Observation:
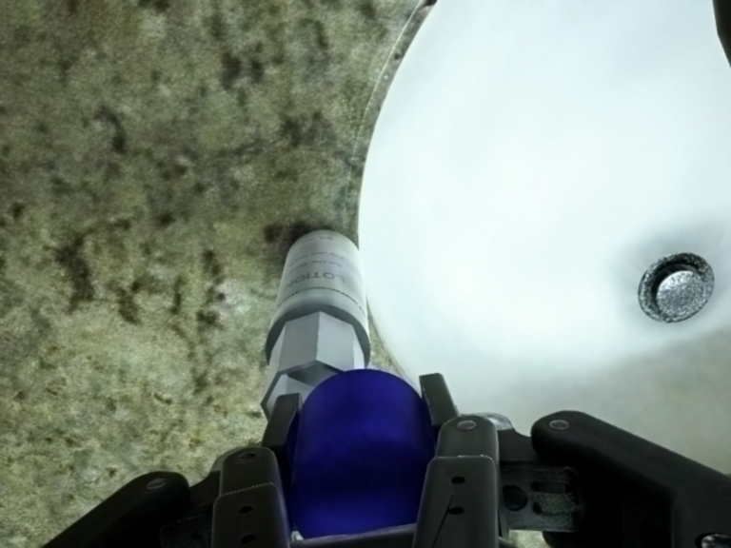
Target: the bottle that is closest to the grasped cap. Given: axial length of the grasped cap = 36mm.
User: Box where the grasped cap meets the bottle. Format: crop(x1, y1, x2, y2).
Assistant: crop(170, 178, 540, 548)
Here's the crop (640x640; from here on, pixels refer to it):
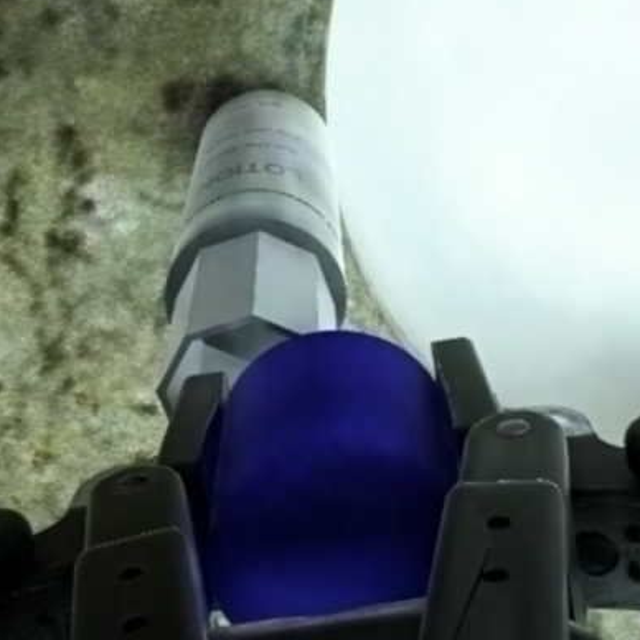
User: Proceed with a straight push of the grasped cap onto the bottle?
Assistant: No. Move the grasped cap 13.9 mm to the left and 1.4 mm toward the viewer. Then slide it straight on.
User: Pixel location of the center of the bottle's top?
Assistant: (249, 397)
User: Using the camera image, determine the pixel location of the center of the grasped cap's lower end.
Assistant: (335, 430)
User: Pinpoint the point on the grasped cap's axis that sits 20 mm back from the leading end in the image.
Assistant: (337, 510)
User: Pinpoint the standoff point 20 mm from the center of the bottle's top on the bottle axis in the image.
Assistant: (244, 472)
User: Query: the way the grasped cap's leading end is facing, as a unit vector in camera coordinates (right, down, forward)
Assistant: [-0.02, -0.34, 0.94]
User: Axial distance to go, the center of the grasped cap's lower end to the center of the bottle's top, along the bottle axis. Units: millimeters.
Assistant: 7.7 mm
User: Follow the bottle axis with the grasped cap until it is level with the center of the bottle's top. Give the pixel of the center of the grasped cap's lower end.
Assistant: (333, 403)
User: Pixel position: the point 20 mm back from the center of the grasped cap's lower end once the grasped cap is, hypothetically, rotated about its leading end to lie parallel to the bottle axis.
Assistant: (340, 513)
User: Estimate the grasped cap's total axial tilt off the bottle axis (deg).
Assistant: 2
